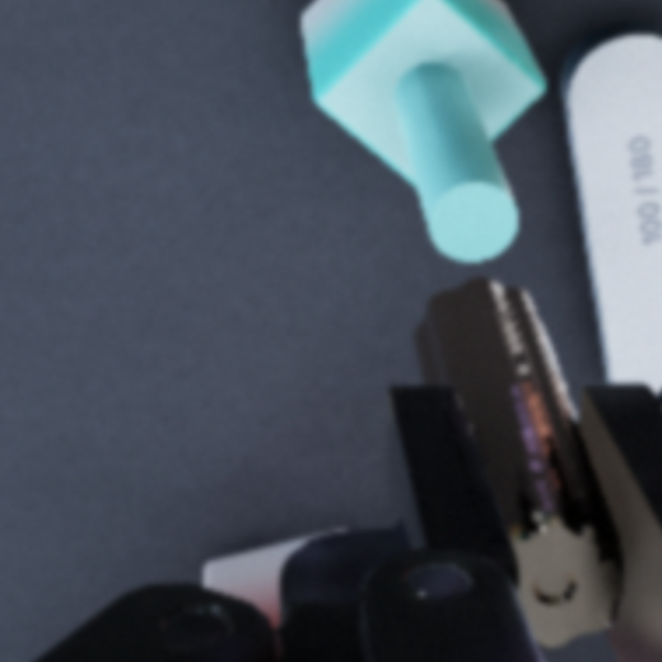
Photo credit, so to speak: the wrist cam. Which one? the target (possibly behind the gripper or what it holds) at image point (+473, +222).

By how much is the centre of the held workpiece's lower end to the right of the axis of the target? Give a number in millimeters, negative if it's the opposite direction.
-3.6
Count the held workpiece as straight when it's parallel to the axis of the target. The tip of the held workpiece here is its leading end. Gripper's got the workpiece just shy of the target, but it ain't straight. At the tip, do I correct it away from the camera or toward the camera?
Toward
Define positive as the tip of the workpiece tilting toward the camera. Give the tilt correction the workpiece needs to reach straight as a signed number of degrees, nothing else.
2
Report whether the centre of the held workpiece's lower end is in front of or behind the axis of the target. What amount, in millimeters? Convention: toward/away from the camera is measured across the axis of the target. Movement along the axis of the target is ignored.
0.4 mm behind
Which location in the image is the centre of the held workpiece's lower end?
x=478, y=335
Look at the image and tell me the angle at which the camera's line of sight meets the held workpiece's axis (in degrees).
32
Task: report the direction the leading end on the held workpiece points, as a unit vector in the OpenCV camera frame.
[0.00, -0.33, 0.94]
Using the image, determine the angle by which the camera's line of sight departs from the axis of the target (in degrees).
30
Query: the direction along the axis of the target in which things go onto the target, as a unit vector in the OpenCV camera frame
[-0.01, -0.36, 0.93]
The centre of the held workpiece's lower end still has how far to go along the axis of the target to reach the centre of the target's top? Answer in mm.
25.0 mm
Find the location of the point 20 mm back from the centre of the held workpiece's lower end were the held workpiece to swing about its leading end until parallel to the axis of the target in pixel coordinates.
x=509, y=437
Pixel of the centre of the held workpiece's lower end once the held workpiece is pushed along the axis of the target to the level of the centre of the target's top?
x=448, y=232
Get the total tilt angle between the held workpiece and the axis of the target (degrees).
2
